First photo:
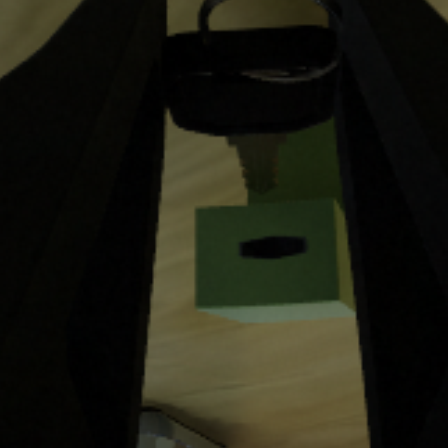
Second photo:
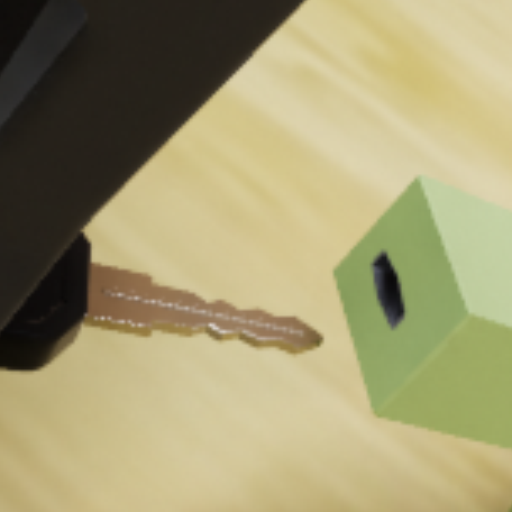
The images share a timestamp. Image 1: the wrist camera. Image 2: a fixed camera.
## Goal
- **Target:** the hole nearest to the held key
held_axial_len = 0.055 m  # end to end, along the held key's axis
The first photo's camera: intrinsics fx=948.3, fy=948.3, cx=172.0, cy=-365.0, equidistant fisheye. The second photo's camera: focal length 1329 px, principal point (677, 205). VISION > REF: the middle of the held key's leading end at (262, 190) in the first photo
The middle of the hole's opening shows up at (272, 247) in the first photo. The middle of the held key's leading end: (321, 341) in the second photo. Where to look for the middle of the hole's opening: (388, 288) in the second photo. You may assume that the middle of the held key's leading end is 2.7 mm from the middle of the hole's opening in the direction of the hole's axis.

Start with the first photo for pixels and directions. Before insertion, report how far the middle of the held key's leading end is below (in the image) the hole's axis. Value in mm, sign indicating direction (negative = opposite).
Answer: -8.8
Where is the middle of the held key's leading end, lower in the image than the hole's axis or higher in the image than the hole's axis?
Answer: Higher
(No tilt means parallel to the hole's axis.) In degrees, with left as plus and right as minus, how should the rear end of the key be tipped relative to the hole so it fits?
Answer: +7°
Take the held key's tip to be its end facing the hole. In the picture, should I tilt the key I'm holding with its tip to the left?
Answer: No
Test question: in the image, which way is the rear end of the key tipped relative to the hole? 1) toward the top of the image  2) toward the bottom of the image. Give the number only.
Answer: 1
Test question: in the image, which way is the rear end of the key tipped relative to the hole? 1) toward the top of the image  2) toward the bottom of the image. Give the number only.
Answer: 1
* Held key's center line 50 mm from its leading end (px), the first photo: (244, 16)
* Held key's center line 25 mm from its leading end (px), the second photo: (78, 291)
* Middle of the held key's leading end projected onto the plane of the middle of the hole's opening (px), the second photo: (342, 347)
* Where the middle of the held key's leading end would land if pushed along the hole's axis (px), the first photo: (264, 193)
